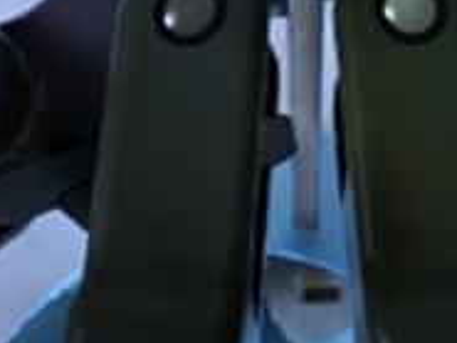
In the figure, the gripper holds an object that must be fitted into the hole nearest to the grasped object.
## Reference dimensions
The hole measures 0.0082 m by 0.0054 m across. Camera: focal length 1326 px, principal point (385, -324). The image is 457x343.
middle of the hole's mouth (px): (317, 286)
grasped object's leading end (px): (305, 228)
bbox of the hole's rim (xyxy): [294, 269, 340, 303]
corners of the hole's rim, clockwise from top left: (294, 271), (339, 269), (340, 301), (295, 303)
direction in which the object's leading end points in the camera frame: [-0.05, 0.64, 0.77]
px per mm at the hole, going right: 5.4
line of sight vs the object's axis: 17°

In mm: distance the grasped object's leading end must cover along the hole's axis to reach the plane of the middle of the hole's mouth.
Hard to tell from nearly end-on: probably 6 to 34 mm. A side view would settle it.
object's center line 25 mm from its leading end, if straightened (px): (293, 198)
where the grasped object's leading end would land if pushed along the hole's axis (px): (313, 249)

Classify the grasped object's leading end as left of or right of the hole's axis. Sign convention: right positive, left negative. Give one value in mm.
-0.9

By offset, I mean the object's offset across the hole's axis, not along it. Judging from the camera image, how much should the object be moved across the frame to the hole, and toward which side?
0.9 mm toward the right

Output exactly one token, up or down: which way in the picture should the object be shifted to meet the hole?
down

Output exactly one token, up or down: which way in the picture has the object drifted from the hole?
up

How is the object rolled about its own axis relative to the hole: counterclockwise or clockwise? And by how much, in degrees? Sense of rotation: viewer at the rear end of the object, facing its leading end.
8° clockwise

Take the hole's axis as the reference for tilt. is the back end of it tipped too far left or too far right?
right

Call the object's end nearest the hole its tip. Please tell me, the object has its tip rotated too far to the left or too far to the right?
Too far to the left.

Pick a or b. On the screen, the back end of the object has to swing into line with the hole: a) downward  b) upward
a

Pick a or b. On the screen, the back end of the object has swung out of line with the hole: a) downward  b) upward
b
